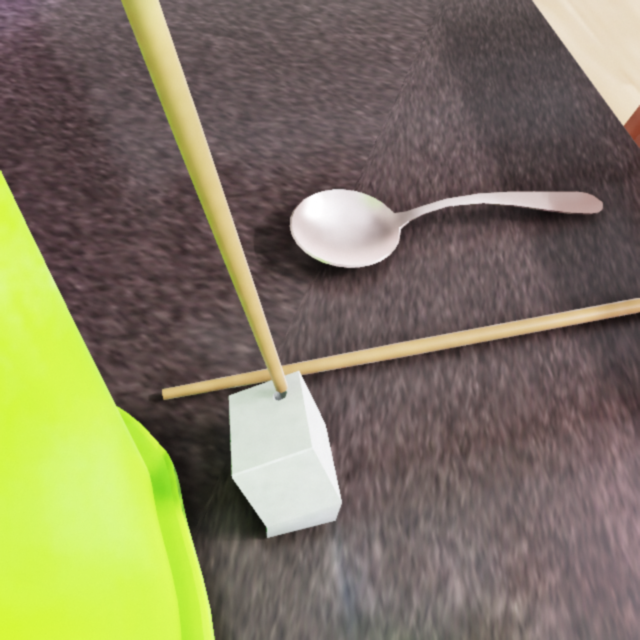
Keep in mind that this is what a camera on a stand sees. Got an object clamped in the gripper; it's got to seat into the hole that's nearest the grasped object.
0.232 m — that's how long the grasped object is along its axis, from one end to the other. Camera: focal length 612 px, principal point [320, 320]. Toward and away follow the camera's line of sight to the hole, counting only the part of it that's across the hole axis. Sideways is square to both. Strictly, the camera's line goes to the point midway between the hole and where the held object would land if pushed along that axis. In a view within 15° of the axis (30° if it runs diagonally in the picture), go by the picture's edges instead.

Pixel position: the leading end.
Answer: [281, 387]

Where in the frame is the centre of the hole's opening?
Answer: [279, 394]

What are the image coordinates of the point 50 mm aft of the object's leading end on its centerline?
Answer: [246, 292]

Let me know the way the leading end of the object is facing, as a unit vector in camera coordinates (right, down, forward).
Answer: [0.16, 0.64, 0.75]

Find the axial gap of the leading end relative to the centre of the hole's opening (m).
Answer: 0.0017 m

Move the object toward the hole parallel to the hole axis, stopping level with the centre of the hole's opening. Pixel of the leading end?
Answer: [283, 390]

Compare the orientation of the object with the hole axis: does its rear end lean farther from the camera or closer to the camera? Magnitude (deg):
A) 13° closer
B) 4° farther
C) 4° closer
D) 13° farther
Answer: A

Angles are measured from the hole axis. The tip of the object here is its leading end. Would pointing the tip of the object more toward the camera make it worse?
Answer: No

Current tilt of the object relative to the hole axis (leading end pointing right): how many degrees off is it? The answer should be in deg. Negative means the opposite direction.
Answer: -5

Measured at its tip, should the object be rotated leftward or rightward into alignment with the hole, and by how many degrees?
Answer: Rightward, 5°

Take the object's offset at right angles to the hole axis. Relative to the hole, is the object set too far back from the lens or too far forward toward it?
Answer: Too far back from the lens, 0.9 mm.

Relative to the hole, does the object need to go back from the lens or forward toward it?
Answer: Forward toward the lens, 0.9 mm.

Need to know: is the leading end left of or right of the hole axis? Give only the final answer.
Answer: Right

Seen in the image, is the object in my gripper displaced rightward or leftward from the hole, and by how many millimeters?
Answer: Rightward, 1.7 mm

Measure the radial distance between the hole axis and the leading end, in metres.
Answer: 0.0020 m
